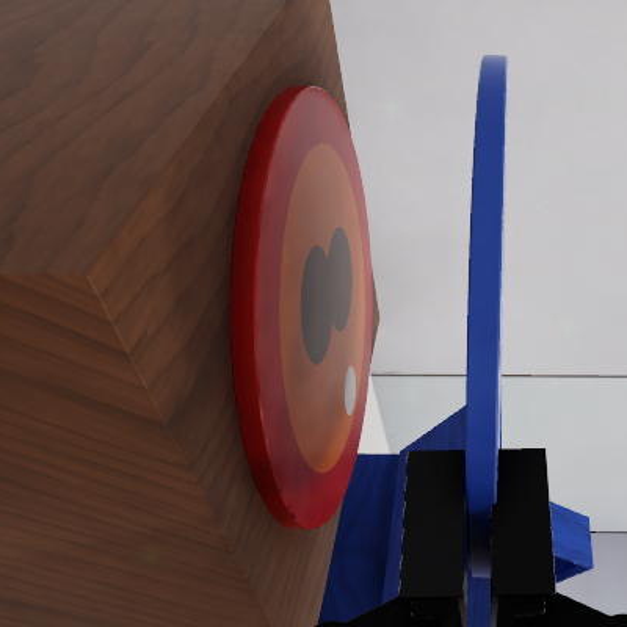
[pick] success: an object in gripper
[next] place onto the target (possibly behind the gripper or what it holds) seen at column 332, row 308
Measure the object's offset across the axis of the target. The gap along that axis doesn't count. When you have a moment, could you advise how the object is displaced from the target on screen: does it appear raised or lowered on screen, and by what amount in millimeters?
Lowered, 1.3 mm
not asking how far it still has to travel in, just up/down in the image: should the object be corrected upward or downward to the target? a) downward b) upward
b
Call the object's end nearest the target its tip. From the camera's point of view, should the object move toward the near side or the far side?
Toward the far side.
